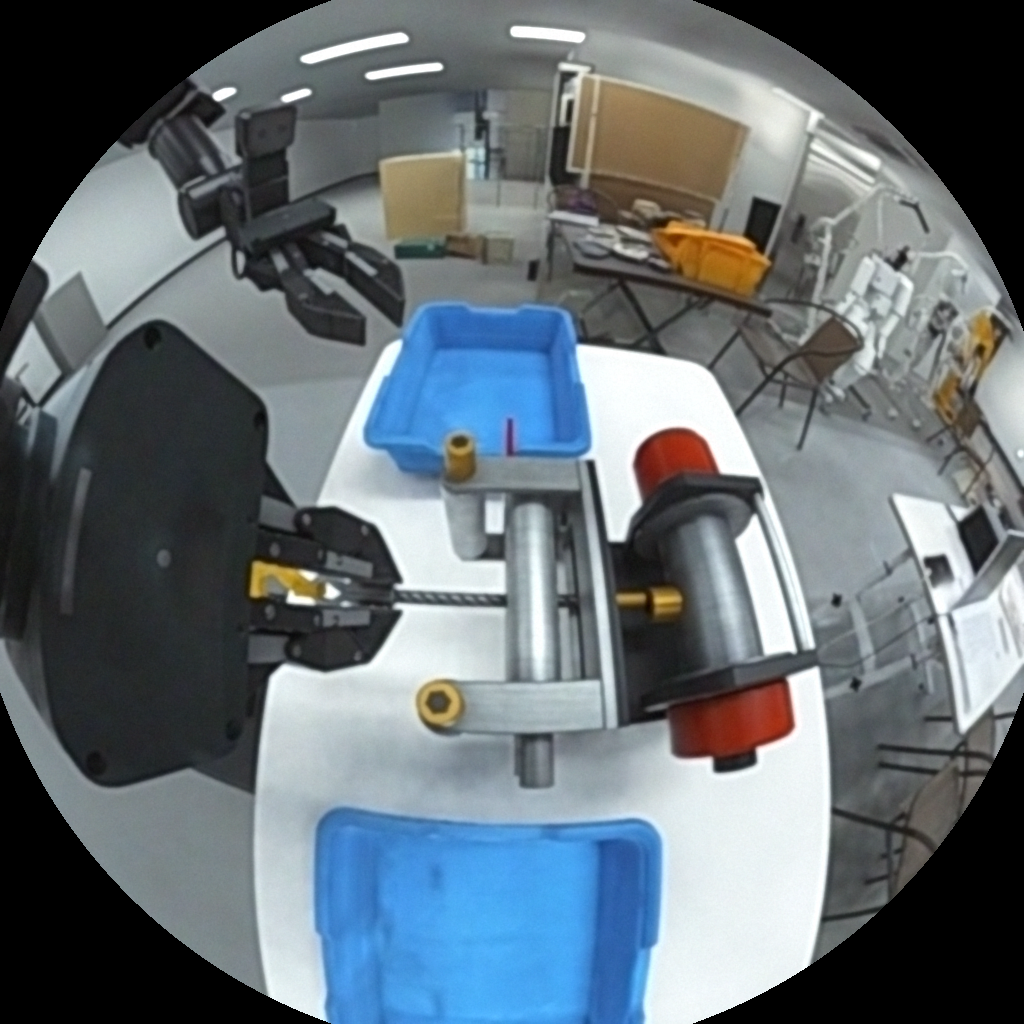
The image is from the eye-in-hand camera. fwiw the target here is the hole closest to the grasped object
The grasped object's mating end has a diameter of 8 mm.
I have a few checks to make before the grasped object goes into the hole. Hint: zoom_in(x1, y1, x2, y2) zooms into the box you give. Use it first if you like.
zoom_in(580, 550, 680, 650)
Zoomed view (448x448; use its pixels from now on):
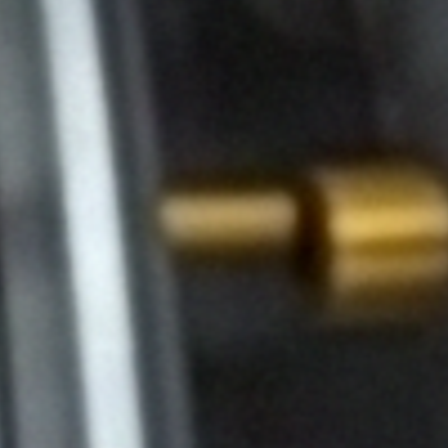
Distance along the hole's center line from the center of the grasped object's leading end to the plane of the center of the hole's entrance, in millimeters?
1 mm
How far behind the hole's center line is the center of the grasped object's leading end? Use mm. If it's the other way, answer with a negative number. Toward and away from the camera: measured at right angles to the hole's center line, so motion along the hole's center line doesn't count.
4
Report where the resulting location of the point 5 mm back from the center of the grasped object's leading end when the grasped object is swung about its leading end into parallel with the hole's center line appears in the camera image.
(250, 223)
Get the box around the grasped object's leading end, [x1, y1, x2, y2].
[272, 190, 298, 252]
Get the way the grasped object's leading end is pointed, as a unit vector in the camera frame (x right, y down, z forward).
[1.00, 0.04, 0.09]
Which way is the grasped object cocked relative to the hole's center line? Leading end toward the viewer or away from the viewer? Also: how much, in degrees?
Away, 3 degrees
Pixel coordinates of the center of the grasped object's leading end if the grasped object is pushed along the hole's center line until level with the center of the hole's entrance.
(292, 221)
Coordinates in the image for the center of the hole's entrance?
(305, 248)
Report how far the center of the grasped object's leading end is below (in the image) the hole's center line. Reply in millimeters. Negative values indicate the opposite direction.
-4
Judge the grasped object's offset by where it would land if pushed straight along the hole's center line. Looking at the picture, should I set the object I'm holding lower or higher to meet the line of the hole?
lower
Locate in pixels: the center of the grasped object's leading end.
(285, 221)
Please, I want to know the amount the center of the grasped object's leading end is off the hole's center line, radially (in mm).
6 mm
